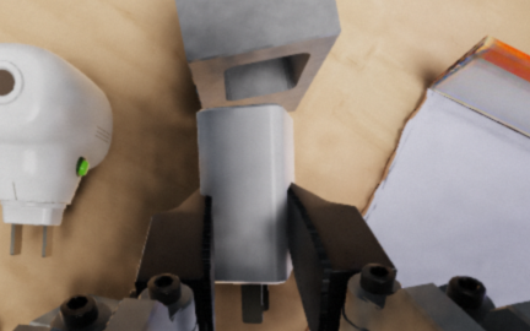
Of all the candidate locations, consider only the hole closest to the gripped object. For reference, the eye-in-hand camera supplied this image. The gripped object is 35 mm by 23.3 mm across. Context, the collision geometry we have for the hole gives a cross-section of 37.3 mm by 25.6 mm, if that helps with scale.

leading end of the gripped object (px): [249, 113]
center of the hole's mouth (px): [263, 80]
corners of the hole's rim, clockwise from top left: [223, 68], [312, 50], [294, 89], [226, 102]
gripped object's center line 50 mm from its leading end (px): [255, 278]
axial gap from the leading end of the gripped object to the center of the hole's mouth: 12.4 mm
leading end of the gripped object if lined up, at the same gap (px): [270, 117]
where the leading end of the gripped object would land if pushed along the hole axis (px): [241, 72]

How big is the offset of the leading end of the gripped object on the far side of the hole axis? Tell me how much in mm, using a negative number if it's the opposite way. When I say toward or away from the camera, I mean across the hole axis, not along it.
-13.0

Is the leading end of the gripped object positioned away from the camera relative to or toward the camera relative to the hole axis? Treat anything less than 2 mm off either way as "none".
toward

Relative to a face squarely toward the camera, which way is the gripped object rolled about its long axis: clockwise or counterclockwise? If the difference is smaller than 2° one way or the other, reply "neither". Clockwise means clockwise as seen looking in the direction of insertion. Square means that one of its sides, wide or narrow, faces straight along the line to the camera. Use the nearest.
counterclockwise

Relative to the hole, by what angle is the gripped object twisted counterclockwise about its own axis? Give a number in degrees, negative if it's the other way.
14

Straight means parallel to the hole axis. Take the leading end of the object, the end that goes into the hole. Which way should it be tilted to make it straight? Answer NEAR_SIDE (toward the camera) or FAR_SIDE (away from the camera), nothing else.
FAR_SIDE

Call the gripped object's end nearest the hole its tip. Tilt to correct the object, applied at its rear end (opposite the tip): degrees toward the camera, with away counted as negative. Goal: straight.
4°

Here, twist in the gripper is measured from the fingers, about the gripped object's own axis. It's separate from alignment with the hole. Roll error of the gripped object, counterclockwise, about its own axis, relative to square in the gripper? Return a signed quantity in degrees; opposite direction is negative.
15

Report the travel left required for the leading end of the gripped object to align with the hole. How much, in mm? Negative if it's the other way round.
-6.3

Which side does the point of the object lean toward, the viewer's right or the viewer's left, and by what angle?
The viewer's right, 9°

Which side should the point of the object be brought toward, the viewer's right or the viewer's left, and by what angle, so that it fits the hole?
The viewer's left, 9°
